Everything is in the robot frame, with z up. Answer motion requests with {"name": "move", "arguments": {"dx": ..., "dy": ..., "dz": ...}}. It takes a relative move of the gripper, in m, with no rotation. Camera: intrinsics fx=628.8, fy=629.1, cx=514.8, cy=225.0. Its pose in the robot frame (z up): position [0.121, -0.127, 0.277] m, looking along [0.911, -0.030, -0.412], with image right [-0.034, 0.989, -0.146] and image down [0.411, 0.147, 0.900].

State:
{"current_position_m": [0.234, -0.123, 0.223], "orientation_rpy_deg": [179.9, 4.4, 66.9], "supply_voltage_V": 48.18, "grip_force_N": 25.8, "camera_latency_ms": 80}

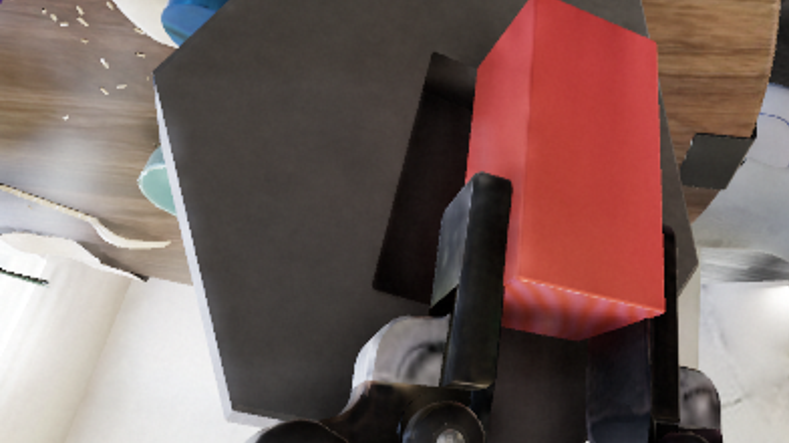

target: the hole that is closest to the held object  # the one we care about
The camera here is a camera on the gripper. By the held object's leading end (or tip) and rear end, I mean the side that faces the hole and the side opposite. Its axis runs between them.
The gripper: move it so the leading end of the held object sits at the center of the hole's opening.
{"name": "move", "arguments": {"dx": 0.004, "dy": -0.014, "dz": -0.004}}
